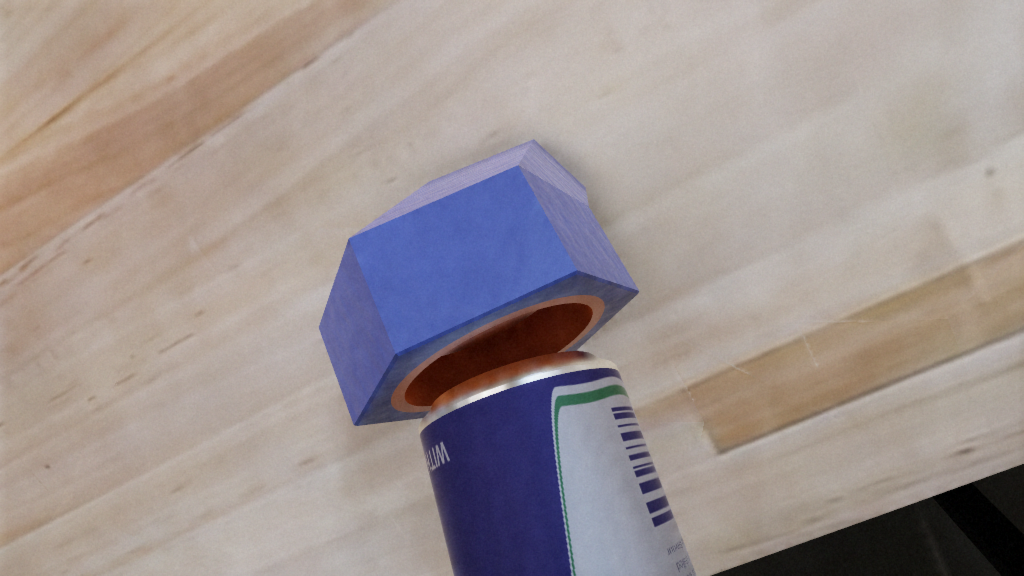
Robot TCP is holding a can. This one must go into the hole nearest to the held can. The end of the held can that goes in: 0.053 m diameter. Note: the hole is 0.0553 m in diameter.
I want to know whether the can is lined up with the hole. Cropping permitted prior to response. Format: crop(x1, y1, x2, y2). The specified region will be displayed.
crop(340, 186, 730, 576)
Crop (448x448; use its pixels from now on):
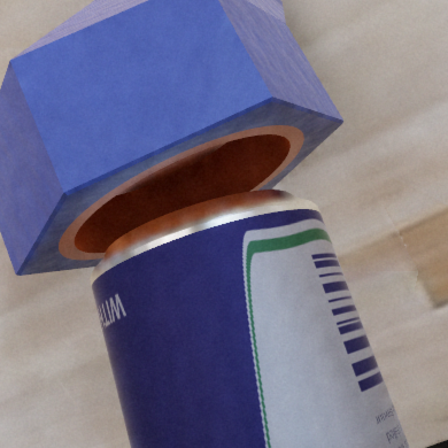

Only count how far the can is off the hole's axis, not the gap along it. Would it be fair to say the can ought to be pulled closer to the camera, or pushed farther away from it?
pushed

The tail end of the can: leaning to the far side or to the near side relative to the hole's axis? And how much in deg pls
0°

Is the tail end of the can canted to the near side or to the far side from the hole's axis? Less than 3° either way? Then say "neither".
neither

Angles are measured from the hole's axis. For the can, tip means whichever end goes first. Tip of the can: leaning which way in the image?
Right
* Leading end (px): (199, 226)
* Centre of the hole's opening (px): (185, 197)
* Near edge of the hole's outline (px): (169, 164)
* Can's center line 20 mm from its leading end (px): (226, 313)
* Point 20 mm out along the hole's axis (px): (222, 275)
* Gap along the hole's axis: 8 mm
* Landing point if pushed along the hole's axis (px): (184, 193)
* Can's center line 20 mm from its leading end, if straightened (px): (239, 308)
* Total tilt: 8°
